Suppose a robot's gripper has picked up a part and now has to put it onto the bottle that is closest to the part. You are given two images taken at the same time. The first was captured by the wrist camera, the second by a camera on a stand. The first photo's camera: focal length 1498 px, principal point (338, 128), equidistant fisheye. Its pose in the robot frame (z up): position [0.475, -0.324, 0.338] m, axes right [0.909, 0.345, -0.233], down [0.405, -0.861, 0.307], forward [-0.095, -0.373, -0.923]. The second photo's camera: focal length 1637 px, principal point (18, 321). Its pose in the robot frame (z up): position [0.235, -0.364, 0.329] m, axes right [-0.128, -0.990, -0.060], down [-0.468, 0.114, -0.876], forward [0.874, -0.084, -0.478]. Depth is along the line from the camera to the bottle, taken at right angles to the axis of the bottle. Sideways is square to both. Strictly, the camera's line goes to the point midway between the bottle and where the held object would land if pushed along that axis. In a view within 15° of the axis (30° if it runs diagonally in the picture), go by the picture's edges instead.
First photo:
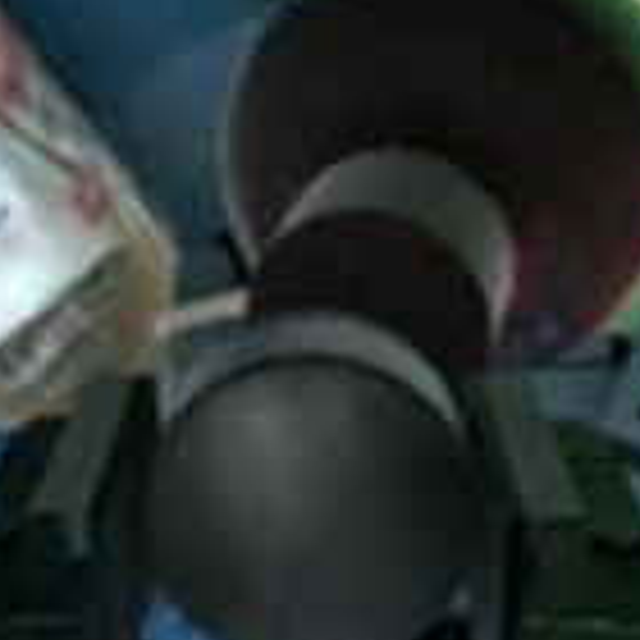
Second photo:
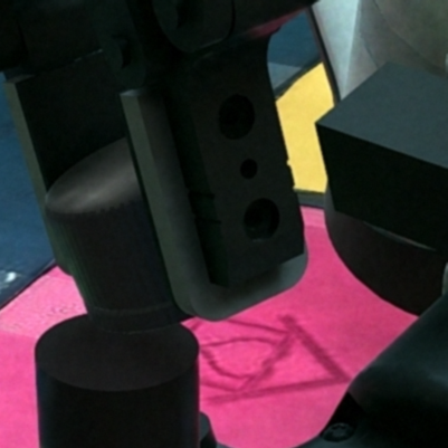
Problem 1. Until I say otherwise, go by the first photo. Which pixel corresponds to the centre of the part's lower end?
(310, 457)
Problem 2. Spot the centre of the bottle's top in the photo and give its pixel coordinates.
(366, 327)
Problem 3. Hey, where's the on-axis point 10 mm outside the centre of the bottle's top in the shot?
(345, 368)
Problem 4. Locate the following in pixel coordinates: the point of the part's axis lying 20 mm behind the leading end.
(310, 514)
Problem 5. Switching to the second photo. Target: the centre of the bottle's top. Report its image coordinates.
(116, 348)
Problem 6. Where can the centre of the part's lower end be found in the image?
(183, 283)
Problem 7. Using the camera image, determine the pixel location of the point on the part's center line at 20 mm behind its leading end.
(138, 178)
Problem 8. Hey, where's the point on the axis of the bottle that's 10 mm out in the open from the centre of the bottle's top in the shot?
(114, 295)
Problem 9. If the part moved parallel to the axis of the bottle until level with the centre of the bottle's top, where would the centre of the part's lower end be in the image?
(183, 338)
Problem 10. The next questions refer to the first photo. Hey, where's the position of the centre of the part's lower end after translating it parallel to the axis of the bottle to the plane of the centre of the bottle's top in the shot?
(334, 410)
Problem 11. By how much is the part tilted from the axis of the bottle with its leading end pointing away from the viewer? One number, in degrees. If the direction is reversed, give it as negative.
19.7
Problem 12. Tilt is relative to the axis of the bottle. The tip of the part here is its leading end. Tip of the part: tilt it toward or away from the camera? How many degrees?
Toward, 19.7°
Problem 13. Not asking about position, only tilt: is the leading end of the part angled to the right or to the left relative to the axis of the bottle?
Left
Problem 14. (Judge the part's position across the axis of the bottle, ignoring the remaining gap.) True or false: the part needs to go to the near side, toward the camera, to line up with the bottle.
True
